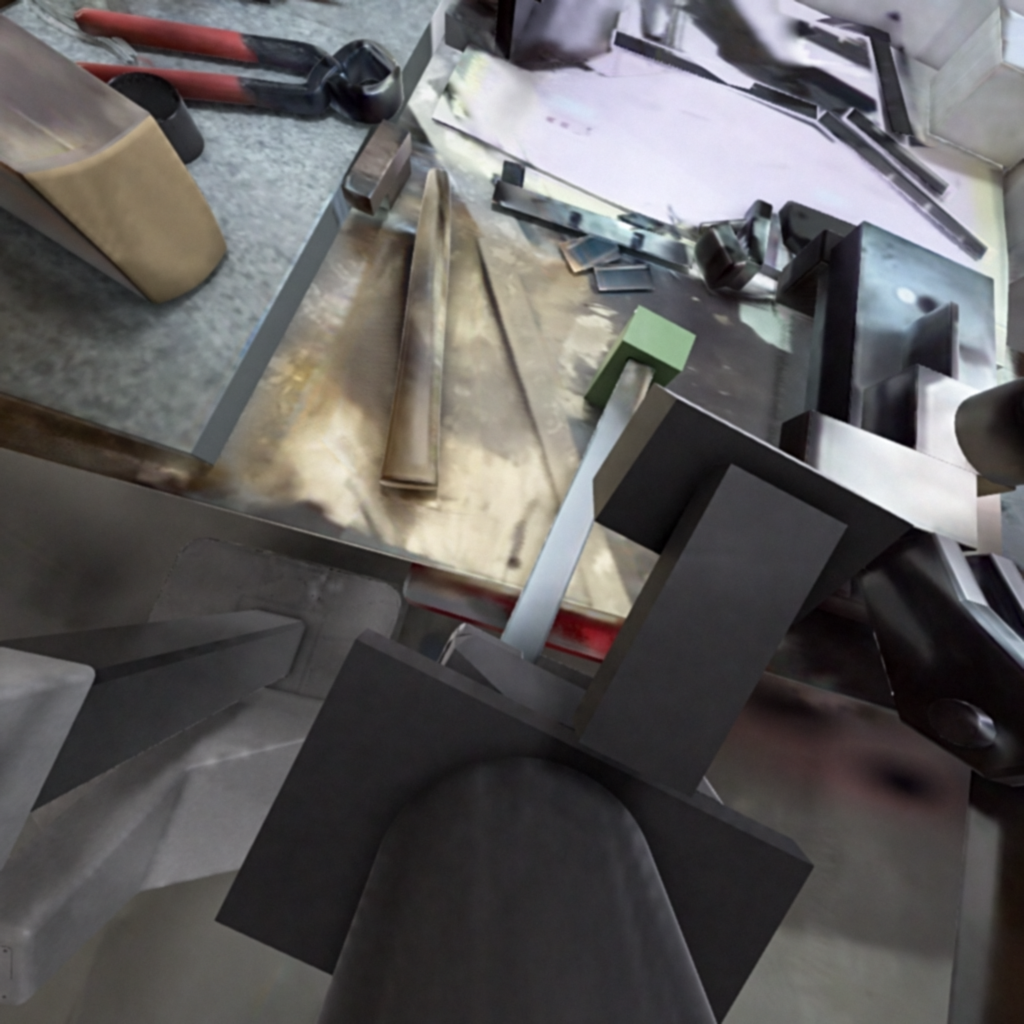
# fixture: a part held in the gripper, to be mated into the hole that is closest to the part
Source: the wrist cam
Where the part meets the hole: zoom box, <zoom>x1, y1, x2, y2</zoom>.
<zoom>590, 340, 690, 440</zoom>
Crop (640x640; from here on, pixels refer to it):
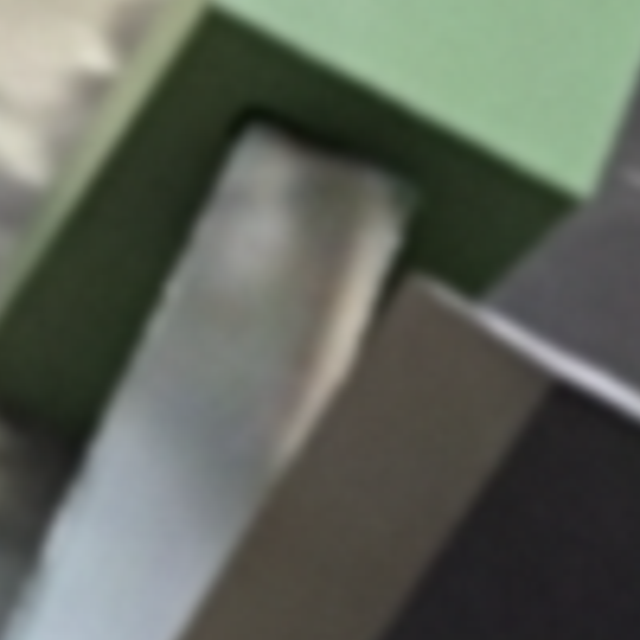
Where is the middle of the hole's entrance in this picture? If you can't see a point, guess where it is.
(324, 165)
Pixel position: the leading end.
(327, 166)
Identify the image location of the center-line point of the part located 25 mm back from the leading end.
(248, 348)
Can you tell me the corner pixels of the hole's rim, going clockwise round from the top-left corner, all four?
(250, 100), (428, 194), (397, 228), (223, 136)
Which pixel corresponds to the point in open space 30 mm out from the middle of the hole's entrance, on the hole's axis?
(221, 402)
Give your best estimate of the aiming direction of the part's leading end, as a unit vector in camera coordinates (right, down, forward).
[0.42, -0.84, 0.34]
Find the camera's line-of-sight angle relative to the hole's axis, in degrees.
49
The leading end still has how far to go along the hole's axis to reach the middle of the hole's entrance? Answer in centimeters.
0.15 cm
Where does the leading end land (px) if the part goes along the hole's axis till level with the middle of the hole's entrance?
(332, 154)
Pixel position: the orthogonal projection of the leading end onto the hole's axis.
(319, 177)
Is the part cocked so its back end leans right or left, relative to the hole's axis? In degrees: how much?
0°
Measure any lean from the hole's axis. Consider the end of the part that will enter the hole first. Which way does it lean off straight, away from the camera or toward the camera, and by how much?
Away from the camera, 6°
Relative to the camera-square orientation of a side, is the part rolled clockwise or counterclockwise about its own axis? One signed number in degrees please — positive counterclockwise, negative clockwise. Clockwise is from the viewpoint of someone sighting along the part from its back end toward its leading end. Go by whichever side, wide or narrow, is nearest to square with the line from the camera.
-6
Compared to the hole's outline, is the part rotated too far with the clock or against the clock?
against
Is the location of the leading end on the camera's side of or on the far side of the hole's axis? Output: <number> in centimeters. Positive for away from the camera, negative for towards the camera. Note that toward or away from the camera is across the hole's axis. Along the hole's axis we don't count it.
-0.17
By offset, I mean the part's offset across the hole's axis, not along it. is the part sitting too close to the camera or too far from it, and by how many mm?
too close to the camera, 1.7 mm
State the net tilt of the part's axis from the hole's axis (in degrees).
6
